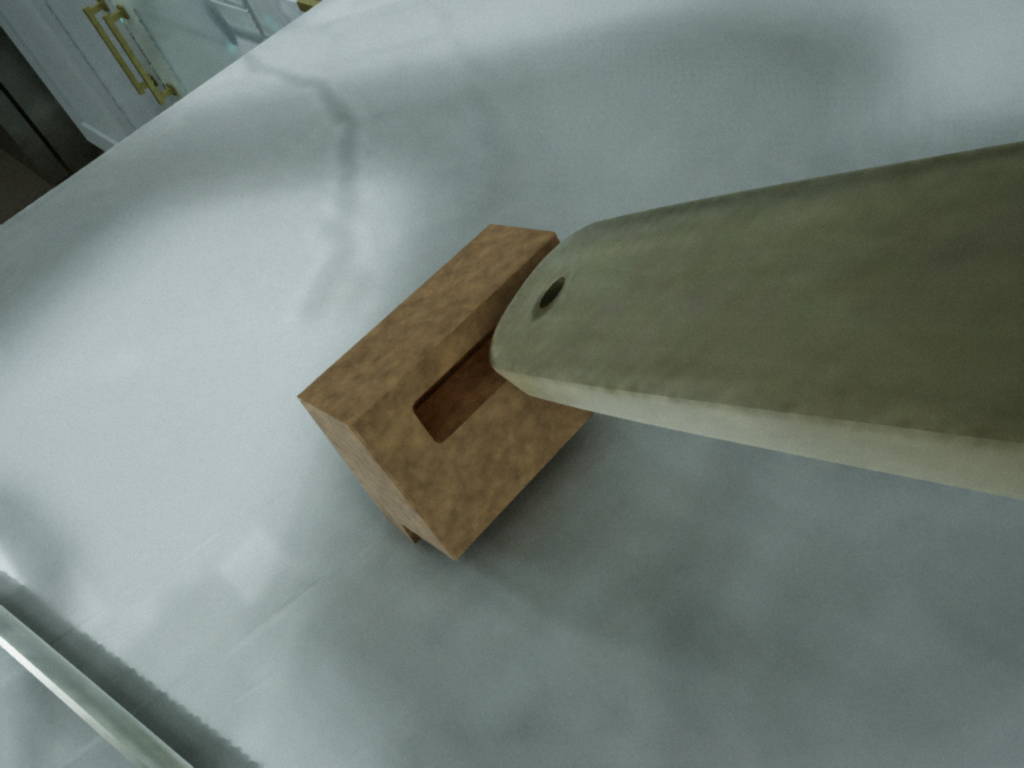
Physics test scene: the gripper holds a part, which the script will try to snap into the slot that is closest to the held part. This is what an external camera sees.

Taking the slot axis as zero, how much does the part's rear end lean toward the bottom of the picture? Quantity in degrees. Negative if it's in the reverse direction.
-3
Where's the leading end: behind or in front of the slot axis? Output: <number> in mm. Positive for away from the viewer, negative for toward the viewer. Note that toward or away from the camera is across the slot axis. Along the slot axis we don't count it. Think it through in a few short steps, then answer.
Leading end at (531, 308), slot at (484, 369)
Gap along the axis ≈ 5.5 mm
Pushed straight in, it lands at (512, 304)
Its miss has a component of 9.0 px away from the viewer
Scale that way ≈ 4.45 px/mm
Offset = 9.0 / 4.45 = 2.0 mm
Answer: 2.0
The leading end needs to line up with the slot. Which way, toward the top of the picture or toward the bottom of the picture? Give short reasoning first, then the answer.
Leading end at (531, 308), slot at (484, 369)
Gap along the axis ≈ 5.5 mm
Pushed straight in, it lands at (512, 304)
Its miss has a component of 70.7 px toward the top of the picture
Scale that way ≈ 5.62 px/mm
Offset = 70.7 / 5.62 = 12.6 mm
Answer: Down
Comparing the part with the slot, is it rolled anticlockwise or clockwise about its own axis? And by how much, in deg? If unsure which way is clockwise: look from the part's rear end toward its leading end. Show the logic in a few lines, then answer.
Across its leading end, its midline runs from (509, 342) to (553, 276)
Matched to the slot, that would run from (501, 334) to (561, 283)
So it's rolled about 16° anticlockwise
Answer: 16° anticlockwise
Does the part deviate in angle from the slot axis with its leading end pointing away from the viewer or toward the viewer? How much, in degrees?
20° away
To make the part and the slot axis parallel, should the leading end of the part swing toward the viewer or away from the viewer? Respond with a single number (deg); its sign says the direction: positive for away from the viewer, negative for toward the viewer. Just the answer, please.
-20
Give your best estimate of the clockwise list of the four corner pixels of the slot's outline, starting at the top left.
(409, 406), (528, 294), (551, 336), (439, 447)
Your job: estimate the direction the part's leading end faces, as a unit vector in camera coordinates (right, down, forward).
[-0.32, -0.09, 0.94]
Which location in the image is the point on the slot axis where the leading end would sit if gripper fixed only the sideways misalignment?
(502, 376)
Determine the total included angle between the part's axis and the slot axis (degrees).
20
